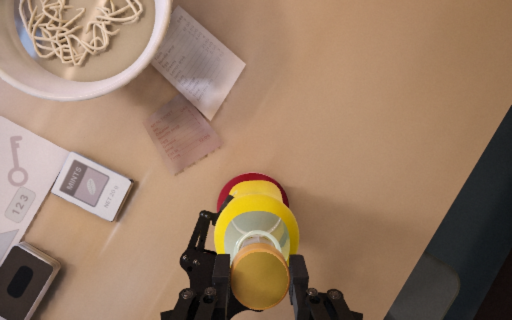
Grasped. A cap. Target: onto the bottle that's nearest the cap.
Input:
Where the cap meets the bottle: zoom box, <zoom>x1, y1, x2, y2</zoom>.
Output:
<zoom>200, 180, 320, 300</zoom>
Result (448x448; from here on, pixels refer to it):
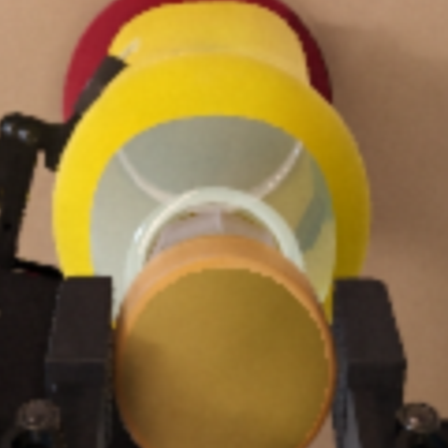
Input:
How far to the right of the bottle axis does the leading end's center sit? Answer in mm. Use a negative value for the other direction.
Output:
0
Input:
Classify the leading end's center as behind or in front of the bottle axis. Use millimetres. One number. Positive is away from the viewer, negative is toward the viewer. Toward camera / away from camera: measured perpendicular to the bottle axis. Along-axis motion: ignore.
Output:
-3
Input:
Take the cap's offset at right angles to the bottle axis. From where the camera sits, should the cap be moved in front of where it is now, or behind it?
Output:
behind
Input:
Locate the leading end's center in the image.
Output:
(220, 342)
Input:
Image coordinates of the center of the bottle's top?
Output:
(216, 301)
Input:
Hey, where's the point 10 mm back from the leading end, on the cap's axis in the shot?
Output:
(223, 360)
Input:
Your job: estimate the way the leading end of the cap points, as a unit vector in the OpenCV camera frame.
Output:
[-0.03, 0.08, 1.00]
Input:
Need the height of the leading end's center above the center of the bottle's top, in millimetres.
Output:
28
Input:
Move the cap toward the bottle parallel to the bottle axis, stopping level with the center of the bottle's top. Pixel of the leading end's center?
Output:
(217, 285)
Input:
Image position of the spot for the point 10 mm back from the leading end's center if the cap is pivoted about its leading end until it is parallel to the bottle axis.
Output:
(222, 367)
